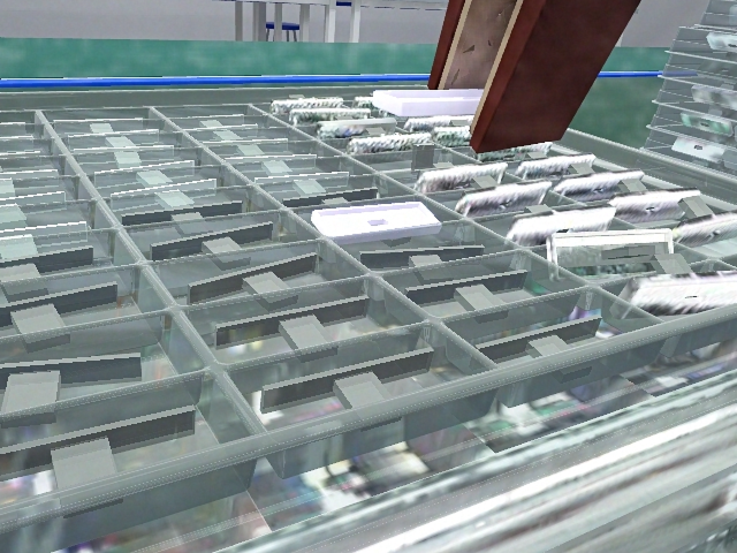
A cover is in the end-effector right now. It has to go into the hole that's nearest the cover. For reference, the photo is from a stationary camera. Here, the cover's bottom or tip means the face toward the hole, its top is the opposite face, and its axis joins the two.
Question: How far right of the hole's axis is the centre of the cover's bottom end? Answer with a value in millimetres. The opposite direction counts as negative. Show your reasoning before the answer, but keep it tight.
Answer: Bottom at [454, 109], hole at [425, 243]
Gap along the axis ≈ 33.6 mm
Pushed straight in, it lands at [436, 250]
Its miss has a component of 11.9 px right
Scale that way ≈ 4.13 px/mm
Offset = 11.9 / 4.13 = 2.9 mm
So: 2.9

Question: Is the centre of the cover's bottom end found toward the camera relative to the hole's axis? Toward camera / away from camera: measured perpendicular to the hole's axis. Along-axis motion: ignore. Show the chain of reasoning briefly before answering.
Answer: Bottom at [454, 109], hole at [425, 243]
Gap along the axis ≈ 33.6 mm
Pushed straight in, it lands at [436, 250]
Its miss has a component of 5.0 px toward the camera
Scale that way ≈ 1.48 px/mm
Offset = 5.0 / 1.48 = 3.4 mm
So: Yes

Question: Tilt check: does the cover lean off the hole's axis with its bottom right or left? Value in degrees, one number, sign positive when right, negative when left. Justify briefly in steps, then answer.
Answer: Bottom at [454, 109]
10 mm back along its center line: [460, 62]
If it were straight, that would be at [460, 62]
The difference has a component of 0.1 px right
At about 4.66 px/mm, that's 0.1 / 4.66 = 0.0 mm
Its top leans asin(0.0 / 10) = 0° that way
So: 0

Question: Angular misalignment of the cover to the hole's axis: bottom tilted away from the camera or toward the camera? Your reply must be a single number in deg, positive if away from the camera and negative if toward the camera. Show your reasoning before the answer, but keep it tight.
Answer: If it were straight, the cover would be seen about 80° from end-on
It's seen about 80° from end-on
Its top leans 80 - 80 = 0°
So: 0

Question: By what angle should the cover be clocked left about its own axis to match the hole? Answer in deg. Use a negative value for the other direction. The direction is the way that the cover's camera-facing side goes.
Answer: -1
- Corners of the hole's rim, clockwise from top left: [331, 238], [465, 220], [517, 248], [376, 272]
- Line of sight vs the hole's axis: 69°
